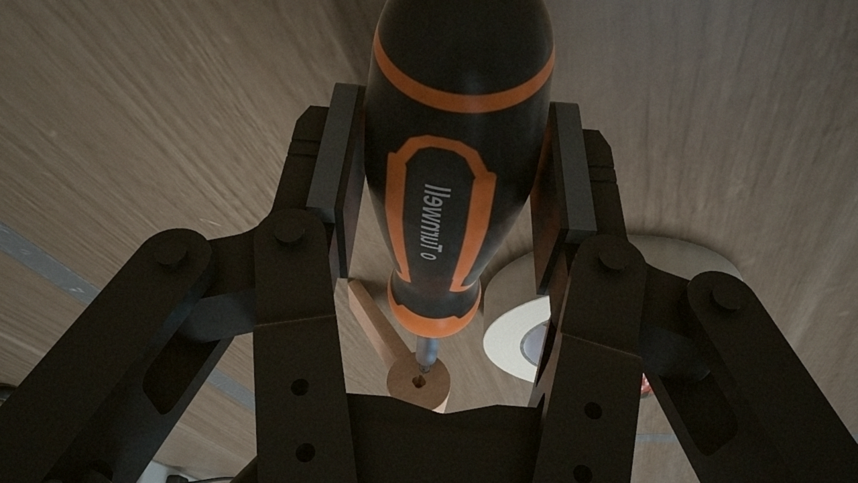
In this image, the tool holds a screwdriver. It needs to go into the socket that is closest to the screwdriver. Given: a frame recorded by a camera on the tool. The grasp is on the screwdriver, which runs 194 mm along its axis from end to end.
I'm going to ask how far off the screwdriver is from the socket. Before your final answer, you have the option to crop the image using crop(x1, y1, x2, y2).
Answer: crop(380, 320, 480, 420)
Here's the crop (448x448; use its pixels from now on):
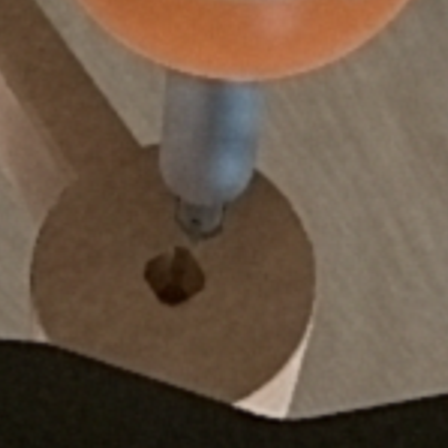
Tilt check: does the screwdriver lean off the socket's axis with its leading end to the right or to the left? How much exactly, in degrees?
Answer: Right, 1 deg
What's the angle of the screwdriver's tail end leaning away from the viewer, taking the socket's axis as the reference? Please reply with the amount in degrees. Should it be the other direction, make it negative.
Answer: -1
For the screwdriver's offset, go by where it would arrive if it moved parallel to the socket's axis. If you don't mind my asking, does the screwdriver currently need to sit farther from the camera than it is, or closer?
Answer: closer
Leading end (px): [197, 236]
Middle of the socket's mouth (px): [174, 276]
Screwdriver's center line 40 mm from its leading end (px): [218, 71]
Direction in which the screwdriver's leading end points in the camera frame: [-0.05, 0.52, 0.86]
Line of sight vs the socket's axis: 20 deg
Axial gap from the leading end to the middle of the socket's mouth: 6.8 mm
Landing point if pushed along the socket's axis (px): [193, 261]
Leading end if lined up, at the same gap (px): [178, 250]
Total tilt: 1 deg
